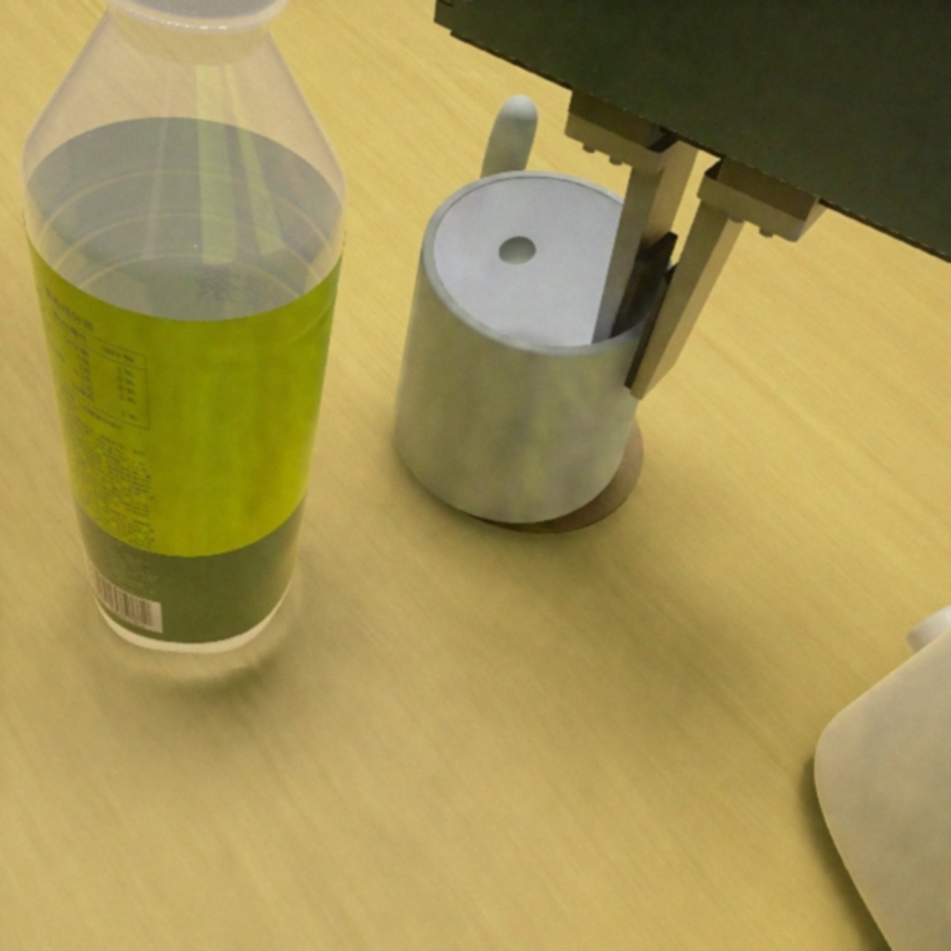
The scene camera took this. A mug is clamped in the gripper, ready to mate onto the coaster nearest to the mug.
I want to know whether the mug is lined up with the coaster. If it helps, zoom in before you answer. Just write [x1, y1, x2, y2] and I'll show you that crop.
[270, 210, 790, 730]
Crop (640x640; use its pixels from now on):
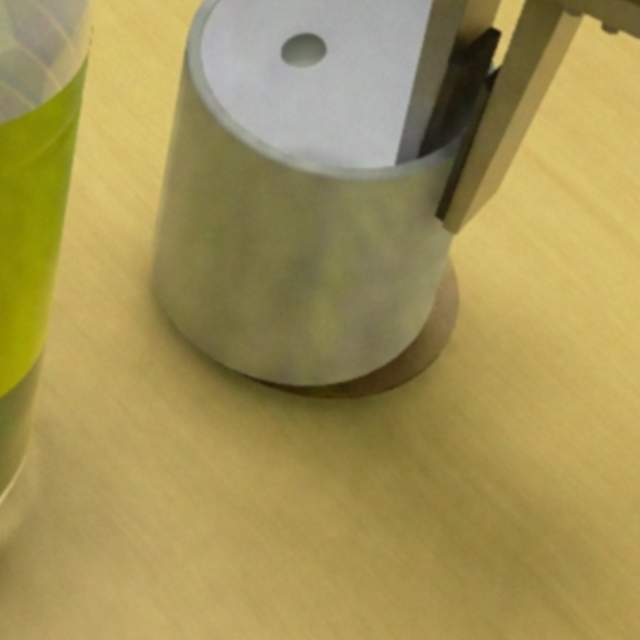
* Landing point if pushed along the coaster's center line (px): (288, 277)
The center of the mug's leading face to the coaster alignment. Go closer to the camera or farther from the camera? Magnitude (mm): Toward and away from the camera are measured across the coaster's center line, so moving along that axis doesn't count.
9.7 mm farther
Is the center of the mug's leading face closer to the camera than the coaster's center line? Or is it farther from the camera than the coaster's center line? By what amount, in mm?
9.7 mm closer
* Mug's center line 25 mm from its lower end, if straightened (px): (315, 210)
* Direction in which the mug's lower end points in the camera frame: [-0.11, 0.53, 0.84]
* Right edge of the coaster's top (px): (457, 321)
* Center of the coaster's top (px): (310, 262)
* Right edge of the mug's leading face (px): (429, 310)
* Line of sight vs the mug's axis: 36.3°
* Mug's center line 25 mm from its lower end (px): (305, 214)
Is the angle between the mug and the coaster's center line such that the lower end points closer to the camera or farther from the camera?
Farther
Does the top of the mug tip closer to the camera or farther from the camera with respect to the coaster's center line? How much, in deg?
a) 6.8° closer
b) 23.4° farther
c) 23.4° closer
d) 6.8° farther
a
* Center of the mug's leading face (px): (294, 263)
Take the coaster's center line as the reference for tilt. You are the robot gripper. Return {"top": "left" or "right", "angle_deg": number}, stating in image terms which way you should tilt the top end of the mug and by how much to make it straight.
{"top": "right", "angle_deg": 4.8}
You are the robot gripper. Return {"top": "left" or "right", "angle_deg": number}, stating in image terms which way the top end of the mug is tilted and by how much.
{"top": "left", "angle_deg": 4.8}
